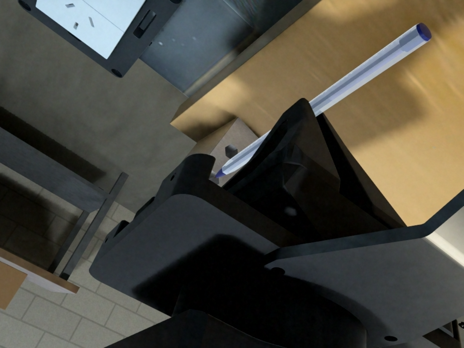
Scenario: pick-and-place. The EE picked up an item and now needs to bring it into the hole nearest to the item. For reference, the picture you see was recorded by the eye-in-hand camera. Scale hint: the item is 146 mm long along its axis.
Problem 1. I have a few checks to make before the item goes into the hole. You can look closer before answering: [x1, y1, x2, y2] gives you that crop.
[170, 130, 270, 230]
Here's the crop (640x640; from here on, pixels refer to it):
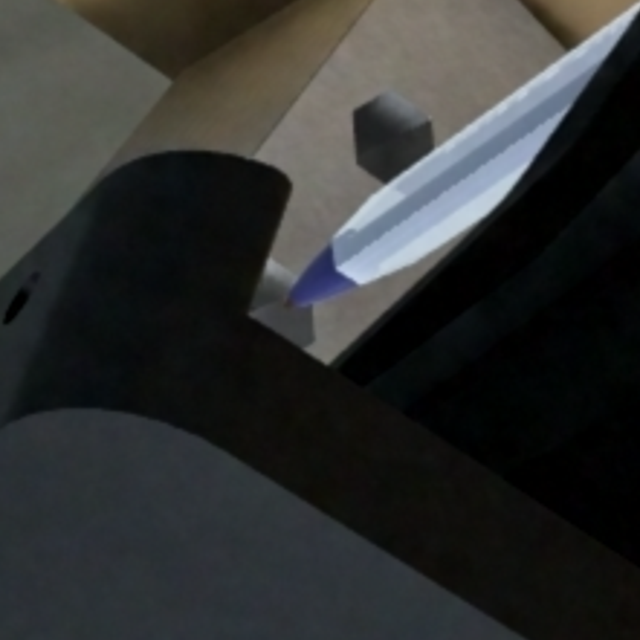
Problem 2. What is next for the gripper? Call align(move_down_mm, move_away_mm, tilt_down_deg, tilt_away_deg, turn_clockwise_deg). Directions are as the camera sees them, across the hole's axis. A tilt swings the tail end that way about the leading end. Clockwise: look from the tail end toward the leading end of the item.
align(0.0, 2.2, 7, -3, 0)
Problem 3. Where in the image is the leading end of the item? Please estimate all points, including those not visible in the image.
[286, 304]
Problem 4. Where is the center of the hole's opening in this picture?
[270, 311]
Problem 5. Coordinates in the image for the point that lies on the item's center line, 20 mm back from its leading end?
[396, 228]
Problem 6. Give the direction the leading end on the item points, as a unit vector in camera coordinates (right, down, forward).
[-0.53, 0.35, 0.77]
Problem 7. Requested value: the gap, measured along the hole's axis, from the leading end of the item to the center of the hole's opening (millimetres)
7
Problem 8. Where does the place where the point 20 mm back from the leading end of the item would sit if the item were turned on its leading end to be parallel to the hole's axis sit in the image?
[398, 256]
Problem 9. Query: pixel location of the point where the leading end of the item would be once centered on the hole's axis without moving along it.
[304, 297]
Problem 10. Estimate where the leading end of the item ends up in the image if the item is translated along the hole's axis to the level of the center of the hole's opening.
[252, 319]
